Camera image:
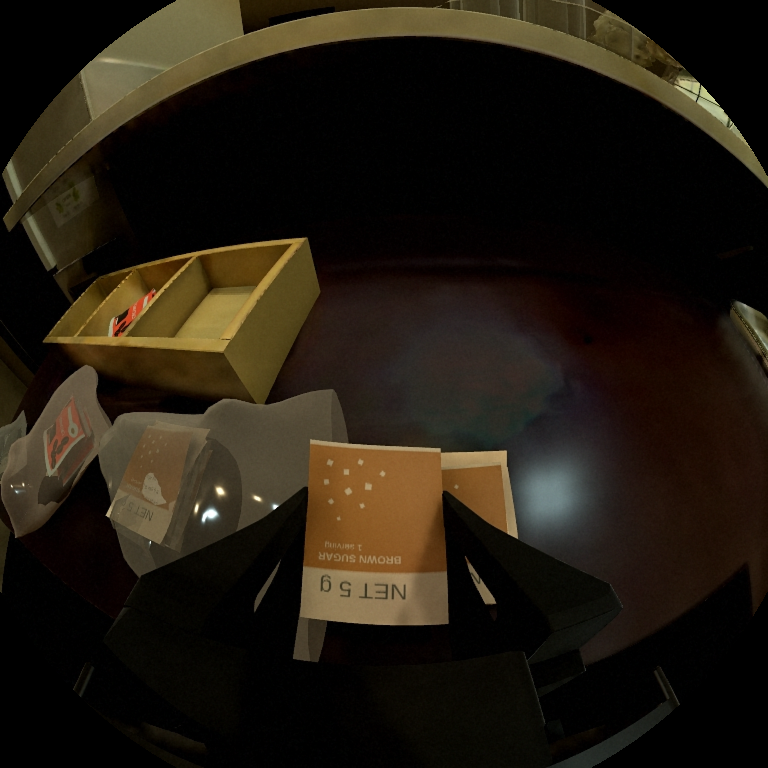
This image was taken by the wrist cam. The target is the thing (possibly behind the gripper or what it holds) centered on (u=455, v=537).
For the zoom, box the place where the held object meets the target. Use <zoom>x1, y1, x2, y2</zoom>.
<zoom>160, 390, 520, 750</zoom>
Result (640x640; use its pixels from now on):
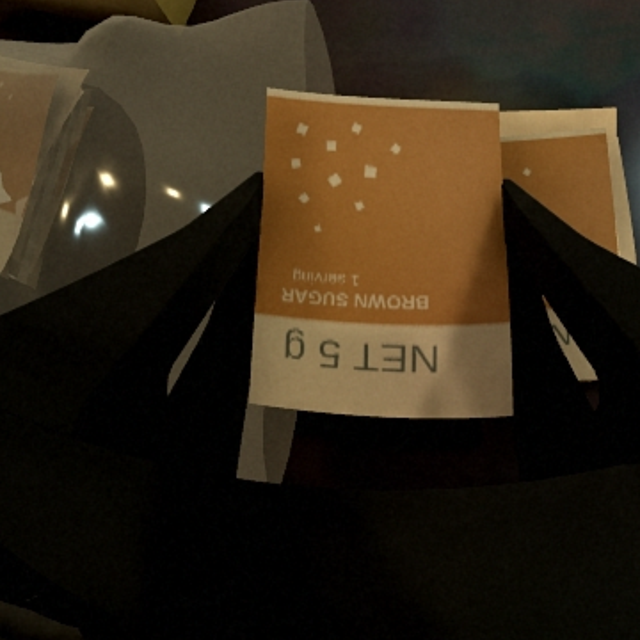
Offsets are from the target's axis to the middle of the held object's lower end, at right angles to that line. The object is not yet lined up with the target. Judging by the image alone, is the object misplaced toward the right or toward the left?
Toward the left
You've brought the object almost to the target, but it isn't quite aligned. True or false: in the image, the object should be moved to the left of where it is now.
False
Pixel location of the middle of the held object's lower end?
(398, 256)
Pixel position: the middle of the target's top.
(525, 262)
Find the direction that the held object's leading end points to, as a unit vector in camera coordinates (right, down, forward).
[-0.02, 0.56, 0.83]
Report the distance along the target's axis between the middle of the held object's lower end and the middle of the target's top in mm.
Can't tell exactly from nearly end-on: about 10 to 24 mm. A side view would settle it.
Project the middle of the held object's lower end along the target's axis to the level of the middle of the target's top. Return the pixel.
(404, 270)
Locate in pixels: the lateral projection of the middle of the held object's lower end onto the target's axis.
(542, 246)
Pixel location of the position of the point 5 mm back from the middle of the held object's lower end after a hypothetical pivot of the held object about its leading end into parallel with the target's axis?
(396, 252)
